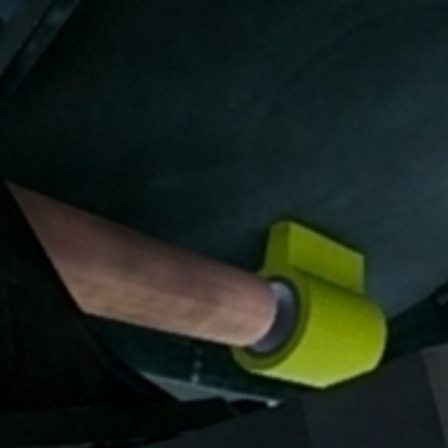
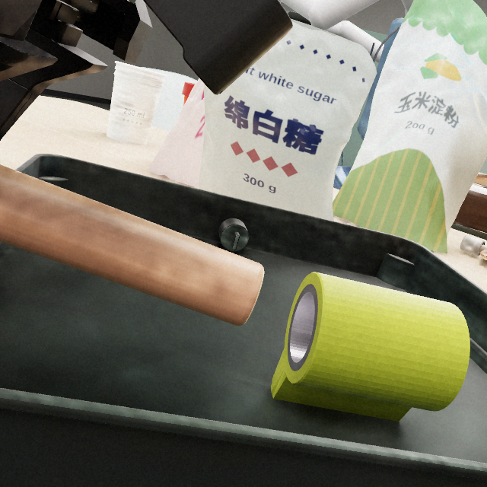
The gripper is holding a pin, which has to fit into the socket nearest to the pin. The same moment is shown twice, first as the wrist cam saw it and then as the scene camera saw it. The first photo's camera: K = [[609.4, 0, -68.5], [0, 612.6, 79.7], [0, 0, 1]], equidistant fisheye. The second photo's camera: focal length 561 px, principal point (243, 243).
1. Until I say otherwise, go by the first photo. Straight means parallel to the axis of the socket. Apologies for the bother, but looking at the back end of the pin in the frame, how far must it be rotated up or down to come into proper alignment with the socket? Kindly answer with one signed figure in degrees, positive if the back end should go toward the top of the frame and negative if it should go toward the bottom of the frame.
+2°
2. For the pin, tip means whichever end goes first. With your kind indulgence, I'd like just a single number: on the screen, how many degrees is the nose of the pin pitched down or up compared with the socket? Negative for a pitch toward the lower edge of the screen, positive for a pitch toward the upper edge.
+2°
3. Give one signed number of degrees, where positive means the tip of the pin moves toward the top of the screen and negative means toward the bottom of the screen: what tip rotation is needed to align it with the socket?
-2
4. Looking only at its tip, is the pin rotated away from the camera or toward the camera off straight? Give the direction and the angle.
Away from the camera, 8°
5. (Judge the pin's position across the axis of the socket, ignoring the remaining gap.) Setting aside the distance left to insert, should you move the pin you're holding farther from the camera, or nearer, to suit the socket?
Farther
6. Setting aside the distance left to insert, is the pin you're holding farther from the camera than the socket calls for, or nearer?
Nearer
